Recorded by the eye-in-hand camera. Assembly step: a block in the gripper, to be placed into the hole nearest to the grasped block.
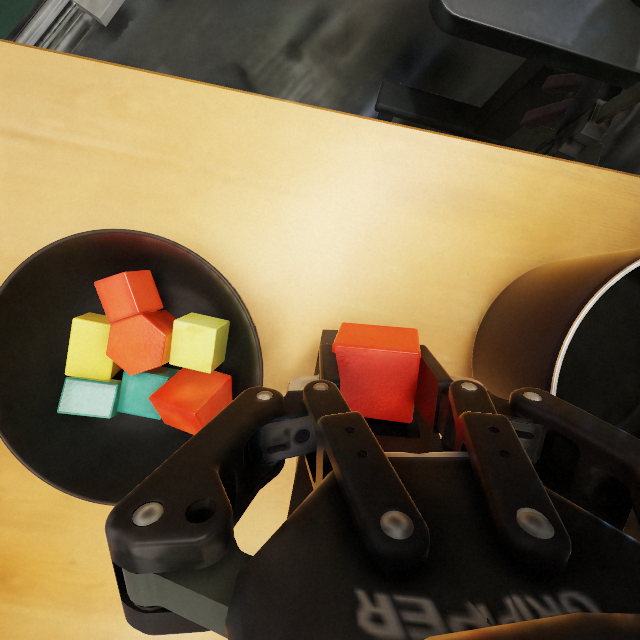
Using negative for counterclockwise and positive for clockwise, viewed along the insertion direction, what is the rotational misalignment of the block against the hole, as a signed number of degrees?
+7°
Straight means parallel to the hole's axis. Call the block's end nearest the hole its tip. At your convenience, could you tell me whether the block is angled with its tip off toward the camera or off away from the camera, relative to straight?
Toward
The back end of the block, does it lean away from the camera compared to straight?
Yes
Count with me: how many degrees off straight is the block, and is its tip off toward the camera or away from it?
4 degrees, toward the camera.
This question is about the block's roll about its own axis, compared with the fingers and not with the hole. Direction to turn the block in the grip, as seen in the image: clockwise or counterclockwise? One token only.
counterclockwise
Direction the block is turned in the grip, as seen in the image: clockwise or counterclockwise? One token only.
clockwise
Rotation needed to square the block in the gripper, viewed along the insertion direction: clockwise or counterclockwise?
Counterclockwise
